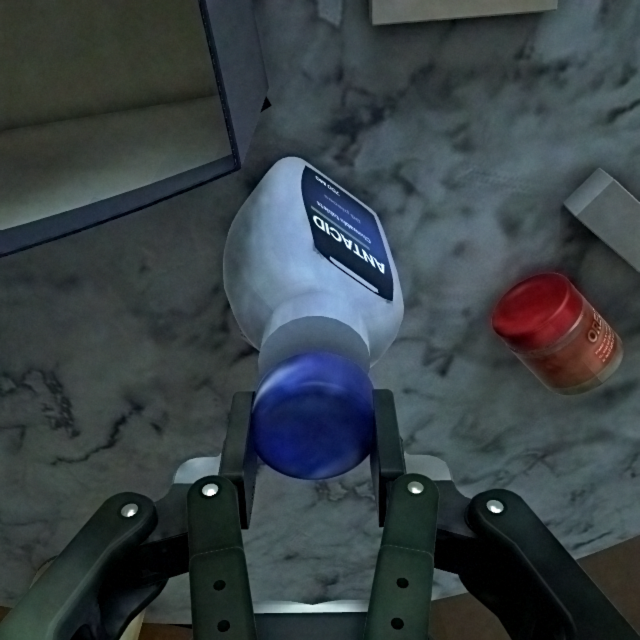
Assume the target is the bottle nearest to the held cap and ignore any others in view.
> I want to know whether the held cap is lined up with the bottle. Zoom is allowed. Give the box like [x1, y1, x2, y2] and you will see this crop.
[140, 270, 400, 530]
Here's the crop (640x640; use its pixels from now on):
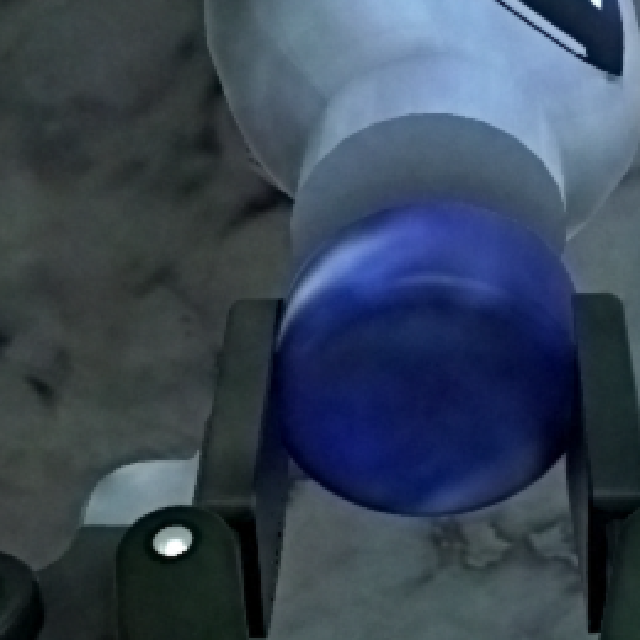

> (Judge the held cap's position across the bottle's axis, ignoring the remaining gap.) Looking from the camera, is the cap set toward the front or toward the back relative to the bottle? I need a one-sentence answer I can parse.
It is set toward the back.

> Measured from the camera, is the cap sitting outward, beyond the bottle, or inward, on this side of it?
Outward

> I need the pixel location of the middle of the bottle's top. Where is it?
(430, 235)

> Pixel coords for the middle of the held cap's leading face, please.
(430, 324)

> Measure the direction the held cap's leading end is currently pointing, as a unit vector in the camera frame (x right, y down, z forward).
[-0.01, -0.52, 0.85]

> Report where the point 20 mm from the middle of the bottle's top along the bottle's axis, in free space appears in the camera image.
(431, 332)

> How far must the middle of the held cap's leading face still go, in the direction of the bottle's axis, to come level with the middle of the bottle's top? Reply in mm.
6.7 mm

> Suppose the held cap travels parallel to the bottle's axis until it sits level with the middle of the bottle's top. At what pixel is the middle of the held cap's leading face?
(430, 293)

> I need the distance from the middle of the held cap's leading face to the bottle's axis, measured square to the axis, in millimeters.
9.3 mm
